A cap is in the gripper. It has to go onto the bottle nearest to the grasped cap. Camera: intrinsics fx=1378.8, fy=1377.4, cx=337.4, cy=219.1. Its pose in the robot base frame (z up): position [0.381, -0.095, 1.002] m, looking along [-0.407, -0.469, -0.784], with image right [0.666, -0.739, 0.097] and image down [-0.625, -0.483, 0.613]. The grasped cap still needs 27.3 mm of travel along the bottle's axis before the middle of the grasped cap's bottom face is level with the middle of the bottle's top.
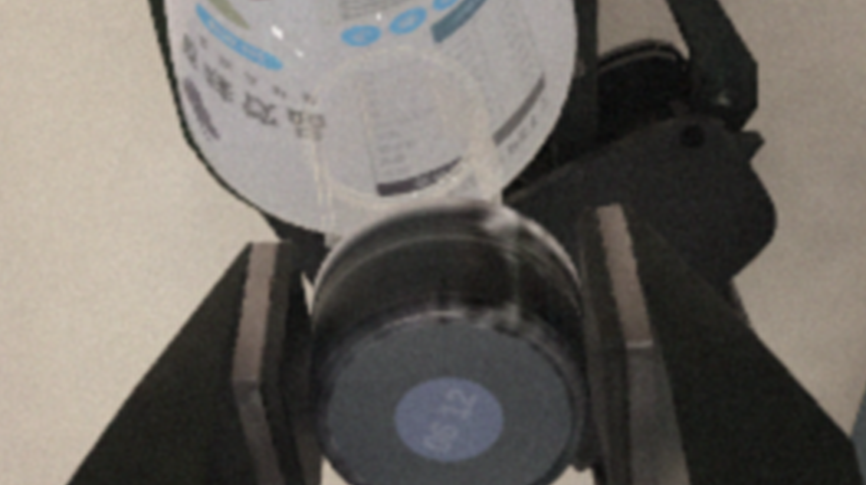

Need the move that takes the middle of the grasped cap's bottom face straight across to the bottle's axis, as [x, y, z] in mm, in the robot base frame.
[-4.1, -3.7, 0.0]
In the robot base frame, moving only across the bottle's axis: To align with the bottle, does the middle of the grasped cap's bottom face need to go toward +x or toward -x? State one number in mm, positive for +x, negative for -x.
-4.1
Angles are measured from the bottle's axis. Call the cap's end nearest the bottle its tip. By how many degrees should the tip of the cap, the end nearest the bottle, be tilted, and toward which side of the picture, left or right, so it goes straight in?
7° to the left
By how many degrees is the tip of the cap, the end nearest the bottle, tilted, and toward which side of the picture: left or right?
7° to the right
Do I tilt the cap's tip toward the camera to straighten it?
Yes.
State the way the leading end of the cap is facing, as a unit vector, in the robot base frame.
[0.02, -0.18, -0.98]
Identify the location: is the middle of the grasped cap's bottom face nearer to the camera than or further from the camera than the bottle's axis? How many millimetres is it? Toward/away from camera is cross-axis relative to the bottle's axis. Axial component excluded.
nearer, 5.3 mm
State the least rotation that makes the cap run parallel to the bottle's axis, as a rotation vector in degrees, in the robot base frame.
[10, 1, 0]
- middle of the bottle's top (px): [413, 206]
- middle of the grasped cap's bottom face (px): [446, 309]
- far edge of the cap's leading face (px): [468, 413]
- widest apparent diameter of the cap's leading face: 269 px
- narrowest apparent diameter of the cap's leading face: 219 px
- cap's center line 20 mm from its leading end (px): [449, 419]
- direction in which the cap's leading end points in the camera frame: [0.05, -0.53, 0.85]
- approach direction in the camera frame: [-0.10, -0.61, 0.78]
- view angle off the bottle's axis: 38°
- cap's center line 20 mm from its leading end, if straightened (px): [476, 434]
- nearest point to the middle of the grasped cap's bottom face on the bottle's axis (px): [444, 343]
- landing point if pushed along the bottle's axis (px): [414, 174]
